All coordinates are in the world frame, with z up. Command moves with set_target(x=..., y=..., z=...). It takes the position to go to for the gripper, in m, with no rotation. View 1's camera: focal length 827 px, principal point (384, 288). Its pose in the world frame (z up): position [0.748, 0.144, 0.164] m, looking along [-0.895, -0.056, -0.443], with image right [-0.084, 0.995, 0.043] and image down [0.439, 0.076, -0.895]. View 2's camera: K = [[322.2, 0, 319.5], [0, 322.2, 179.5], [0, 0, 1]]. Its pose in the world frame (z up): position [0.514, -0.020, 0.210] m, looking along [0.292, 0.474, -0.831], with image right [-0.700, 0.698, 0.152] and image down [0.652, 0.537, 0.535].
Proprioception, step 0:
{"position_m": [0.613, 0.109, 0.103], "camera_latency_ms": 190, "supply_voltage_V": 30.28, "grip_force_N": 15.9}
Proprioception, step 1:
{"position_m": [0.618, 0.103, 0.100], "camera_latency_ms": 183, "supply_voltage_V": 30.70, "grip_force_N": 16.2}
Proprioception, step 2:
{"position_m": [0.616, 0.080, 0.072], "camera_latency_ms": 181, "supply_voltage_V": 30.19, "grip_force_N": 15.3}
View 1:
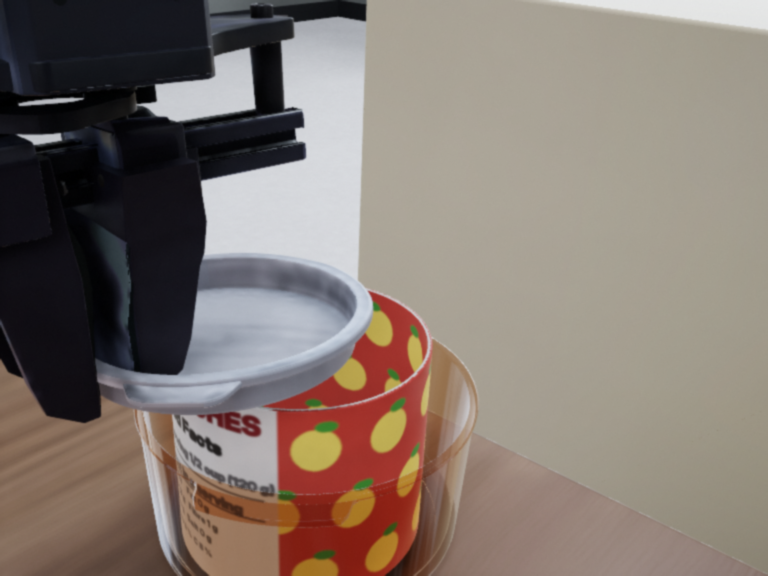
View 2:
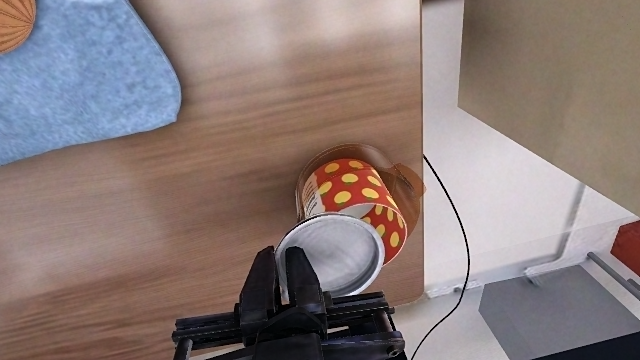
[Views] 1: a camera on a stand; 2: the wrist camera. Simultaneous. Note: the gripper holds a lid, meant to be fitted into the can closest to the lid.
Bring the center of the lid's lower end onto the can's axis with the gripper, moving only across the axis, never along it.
set_target(x=0.601, y=0.095, z=0.072)

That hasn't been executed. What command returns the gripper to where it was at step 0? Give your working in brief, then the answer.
Now at [0.616, 0.080, 0.072]
Move by [-0.003, 0.029, 0.031]
x: 0.616 - 0.003 = 0.613
y: 0.080 + 0.029 = 0.109
z: 0.072 + 0.031 = 0.103
=> set_target(x=0.613, y=0.109, z=0.103)

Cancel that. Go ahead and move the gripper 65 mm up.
set_target(x=0.616, y=0.080, z=0.137)
